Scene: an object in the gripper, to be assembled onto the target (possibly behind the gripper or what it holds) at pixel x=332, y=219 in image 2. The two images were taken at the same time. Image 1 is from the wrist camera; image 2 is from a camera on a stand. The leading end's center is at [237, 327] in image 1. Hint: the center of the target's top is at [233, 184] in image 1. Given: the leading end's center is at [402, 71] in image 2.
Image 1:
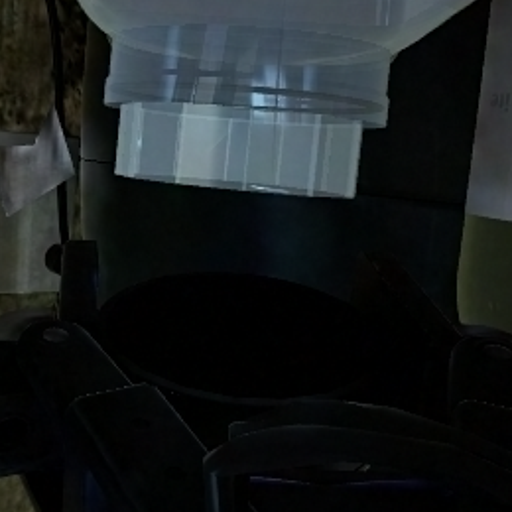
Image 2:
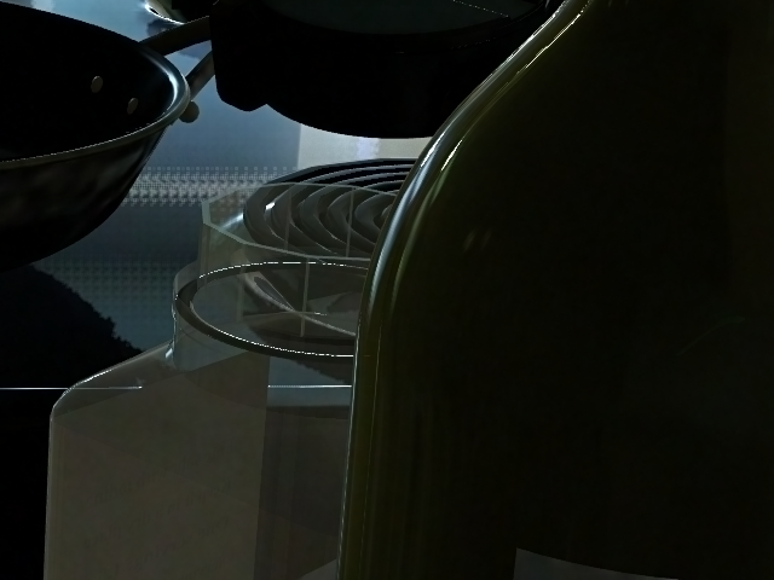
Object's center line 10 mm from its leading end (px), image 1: [234, 373]
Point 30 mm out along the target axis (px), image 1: [218, 327]
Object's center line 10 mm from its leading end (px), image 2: [401, 21]
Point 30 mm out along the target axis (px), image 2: [345, 59]
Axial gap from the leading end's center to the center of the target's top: 0.0266 m
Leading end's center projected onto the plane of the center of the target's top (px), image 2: [389, 210]
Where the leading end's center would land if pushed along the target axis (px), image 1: [252, 189]
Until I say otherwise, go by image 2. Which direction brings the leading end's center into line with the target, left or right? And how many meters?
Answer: 0.0104 m left
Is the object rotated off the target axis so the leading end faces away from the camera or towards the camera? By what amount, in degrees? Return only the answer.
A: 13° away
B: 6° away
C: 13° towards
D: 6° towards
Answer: A
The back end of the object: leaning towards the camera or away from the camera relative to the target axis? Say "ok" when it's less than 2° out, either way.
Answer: Towards
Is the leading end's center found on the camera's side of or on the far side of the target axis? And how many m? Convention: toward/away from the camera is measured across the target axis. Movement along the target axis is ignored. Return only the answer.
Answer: 0.0095 m to the far side
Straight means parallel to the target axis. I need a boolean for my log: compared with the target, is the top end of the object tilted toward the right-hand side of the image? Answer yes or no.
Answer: no
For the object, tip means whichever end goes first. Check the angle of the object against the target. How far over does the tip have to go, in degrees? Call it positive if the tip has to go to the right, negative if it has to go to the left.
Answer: -6°
